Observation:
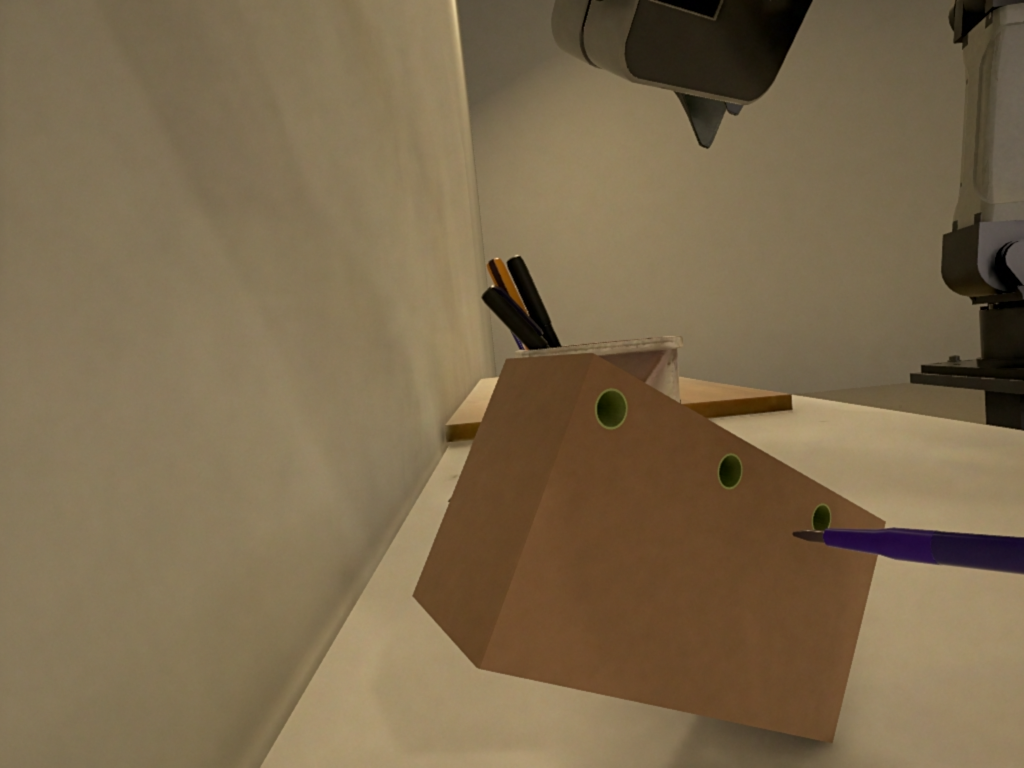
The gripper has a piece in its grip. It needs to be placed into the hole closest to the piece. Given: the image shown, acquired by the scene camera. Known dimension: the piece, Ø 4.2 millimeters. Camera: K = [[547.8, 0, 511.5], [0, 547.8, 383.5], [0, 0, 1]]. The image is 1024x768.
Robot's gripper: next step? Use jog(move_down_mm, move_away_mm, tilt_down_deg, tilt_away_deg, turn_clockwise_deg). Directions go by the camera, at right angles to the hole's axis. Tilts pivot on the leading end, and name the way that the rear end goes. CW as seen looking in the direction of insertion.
jog(-7.7, -0.4, 9, 2, 0)
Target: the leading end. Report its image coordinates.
[793, 533]
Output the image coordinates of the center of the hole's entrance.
[730, 471]
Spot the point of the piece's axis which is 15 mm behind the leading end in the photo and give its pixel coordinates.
[899, 544]
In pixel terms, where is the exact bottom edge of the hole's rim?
[727, 487]
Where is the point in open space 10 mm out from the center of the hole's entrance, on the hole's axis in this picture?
[781, 480]
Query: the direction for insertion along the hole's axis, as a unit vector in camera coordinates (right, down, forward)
[-0.47, -0.01, 0.88]
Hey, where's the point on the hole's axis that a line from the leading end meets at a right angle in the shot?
[800, 484]
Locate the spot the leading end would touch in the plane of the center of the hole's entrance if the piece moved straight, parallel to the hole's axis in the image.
[724, 515]
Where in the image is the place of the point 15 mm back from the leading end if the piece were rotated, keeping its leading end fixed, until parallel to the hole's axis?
[900, 562]
